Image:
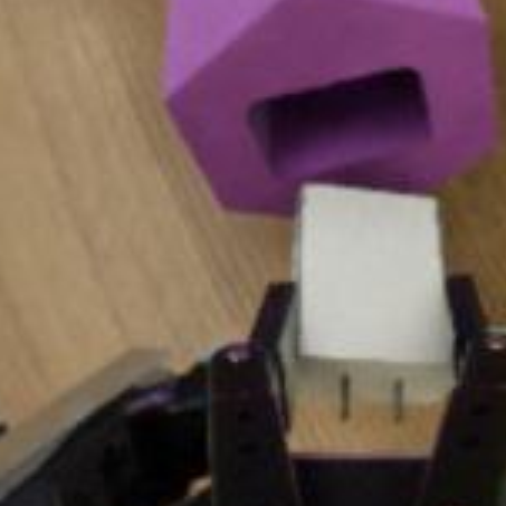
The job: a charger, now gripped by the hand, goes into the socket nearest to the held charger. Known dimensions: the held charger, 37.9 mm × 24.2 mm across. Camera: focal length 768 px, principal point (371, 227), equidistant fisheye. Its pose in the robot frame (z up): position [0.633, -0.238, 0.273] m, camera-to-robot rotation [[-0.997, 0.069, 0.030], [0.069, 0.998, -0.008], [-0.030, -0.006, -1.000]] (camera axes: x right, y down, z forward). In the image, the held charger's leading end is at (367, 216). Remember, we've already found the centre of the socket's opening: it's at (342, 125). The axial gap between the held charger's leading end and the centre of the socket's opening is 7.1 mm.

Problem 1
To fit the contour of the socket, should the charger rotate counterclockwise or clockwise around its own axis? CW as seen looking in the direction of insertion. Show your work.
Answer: Across its leading end, its midline runs from (296, 210) to (437, 222)
Matched to the socket, that would run from (298, 225) to (438, 207)
So it's rolled about 19° clockwise
=> Counterclockwise
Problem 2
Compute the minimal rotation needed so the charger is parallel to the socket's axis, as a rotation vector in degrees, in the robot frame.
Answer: [0, -5, 6]
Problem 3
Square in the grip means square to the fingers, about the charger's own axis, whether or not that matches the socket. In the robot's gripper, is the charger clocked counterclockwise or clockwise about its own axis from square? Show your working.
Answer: Across its leading end, its midline runs from (296, 210) to (437, 222)
Square in the fingers, that would run from (296, 219) to (439, 213)
So it's rolled about 11° clockwise
=> Clockwise
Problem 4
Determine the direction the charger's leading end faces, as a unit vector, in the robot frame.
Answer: [-0.02, -0.81, -0.59]
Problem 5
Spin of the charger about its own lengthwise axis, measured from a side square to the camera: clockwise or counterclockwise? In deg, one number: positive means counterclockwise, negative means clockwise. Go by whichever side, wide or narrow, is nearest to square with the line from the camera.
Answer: -9
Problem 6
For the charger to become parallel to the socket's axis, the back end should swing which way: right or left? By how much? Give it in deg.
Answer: Right, 8 deg
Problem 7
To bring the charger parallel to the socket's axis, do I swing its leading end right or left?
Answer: Left
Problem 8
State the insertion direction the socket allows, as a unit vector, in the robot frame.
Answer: [0.11, -0.81, -0.58]
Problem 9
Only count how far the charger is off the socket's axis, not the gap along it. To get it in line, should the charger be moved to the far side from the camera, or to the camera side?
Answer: To the camera side, 28.7 mm.
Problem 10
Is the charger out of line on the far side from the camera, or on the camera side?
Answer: On the far side from the camera, 28.7 mm.
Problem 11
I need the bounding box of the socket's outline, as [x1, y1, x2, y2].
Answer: [240, 61, 435, 182]
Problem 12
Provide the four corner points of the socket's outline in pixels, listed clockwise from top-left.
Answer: (240, 105), (420, 61), (435, 143), (274, 182)
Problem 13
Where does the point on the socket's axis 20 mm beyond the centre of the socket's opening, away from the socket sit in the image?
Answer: (353, 187)
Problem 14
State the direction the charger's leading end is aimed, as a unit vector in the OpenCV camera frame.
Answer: [-0.01, -0.80, 0.59]
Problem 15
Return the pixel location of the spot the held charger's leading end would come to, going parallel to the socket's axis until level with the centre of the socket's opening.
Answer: (363, 195)
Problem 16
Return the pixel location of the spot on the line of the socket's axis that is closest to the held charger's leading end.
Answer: (346, 146)
